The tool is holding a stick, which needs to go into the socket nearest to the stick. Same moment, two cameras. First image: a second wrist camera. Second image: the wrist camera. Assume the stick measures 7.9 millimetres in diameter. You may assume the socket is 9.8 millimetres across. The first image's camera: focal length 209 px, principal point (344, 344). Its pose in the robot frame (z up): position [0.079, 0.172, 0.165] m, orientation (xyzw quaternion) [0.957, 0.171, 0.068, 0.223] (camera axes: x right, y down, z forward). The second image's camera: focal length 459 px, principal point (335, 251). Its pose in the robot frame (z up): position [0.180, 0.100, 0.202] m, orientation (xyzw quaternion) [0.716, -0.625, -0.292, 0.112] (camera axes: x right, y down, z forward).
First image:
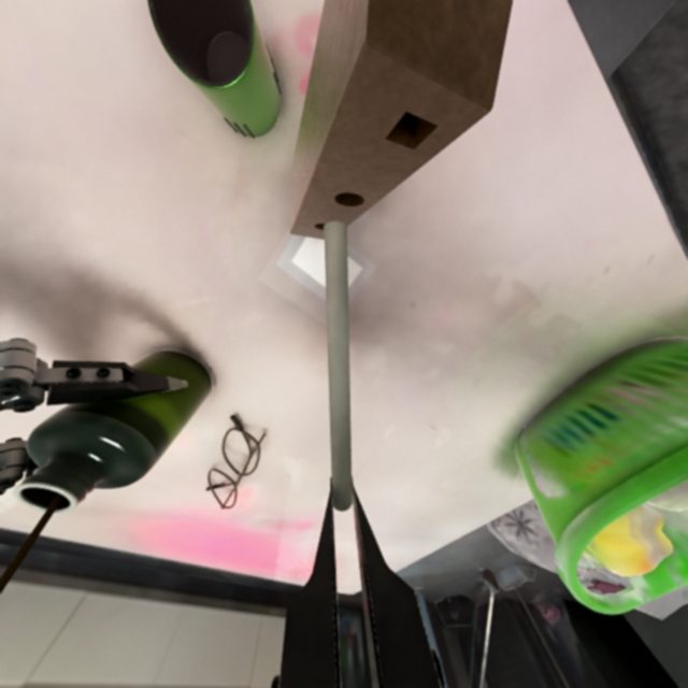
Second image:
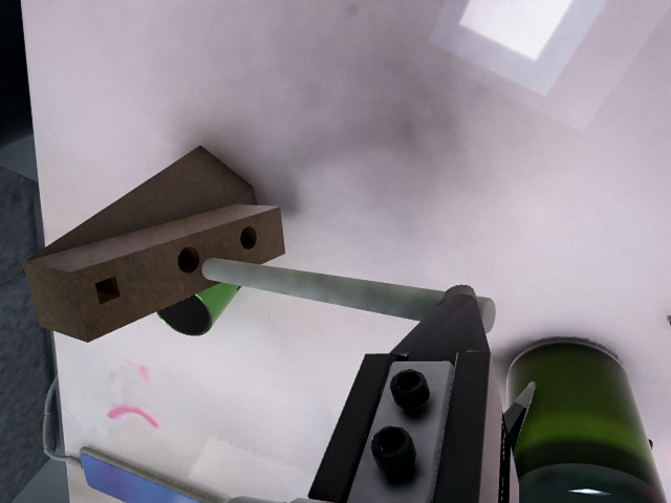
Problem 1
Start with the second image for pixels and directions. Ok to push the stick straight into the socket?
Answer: Not yet. Tilt the stick's rear end 8.5° away from the camera, pivoting on its leading end. Shift the stick 1.9 mm up in the image and 4.0 mm toward the camera. Then push it straight in.
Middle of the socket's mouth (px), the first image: (349, 200)
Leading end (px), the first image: (335, 225)
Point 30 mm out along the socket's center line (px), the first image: (342, 294)
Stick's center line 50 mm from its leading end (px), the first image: (339, 369)
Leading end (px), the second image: (210, 268)
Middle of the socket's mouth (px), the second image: (188, 260)
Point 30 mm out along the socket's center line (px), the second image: (250, 268)
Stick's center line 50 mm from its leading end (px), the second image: (309, 285)
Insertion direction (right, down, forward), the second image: [-0.84, -0.09, 0.53]
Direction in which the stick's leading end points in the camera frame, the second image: [-0.76, -0.07, 0.65]
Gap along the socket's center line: 7.4 mm
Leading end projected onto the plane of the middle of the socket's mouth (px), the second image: (196, 266)
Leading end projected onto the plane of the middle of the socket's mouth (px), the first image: (336, 201)
